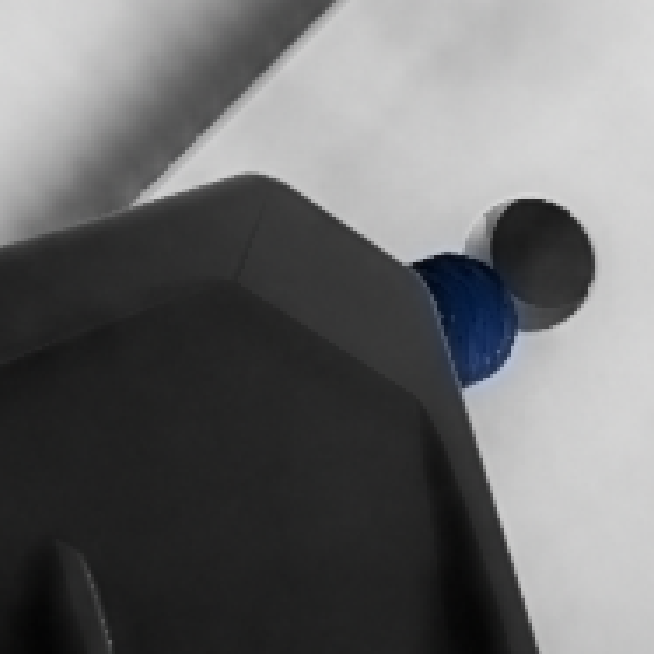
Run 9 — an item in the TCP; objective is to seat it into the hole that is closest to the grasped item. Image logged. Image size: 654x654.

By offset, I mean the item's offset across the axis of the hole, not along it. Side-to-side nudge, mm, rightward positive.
2.7 mm
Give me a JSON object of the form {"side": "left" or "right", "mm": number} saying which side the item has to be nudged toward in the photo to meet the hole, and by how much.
{"side": "right", "mm": 2.7}
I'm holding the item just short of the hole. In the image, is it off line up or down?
down
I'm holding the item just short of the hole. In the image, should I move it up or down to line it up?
up
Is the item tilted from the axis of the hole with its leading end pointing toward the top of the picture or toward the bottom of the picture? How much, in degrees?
Hard to tell from this view: probably between 43.0 deg up and 5.0 deg down. A closer look or another angle would help.
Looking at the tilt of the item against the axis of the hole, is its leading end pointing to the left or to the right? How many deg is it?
Can't tell exactly from this view: probably between 25.0 deg left and 23.0 deg right. I'd look again from closer, or from another side.
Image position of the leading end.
(455, 318)
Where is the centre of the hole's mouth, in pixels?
(527, 264)
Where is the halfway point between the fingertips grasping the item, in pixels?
(214, 311)
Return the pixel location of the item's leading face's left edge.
(392, 314)
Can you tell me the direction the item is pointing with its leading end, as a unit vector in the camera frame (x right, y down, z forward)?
[0.51, -0.02, 0.86]
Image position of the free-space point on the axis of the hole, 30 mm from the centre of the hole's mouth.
(461, 311)
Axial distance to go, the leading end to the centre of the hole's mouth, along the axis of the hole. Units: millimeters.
Can't tell exactly from nearly end-on: probably 13 to 27 mm. A side view would settle it.
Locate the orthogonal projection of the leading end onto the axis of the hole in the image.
(499, 285)
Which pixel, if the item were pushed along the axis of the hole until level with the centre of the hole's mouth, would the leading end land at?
(488, 294)
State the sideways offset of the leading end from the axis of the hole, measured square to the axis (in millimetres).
3.4
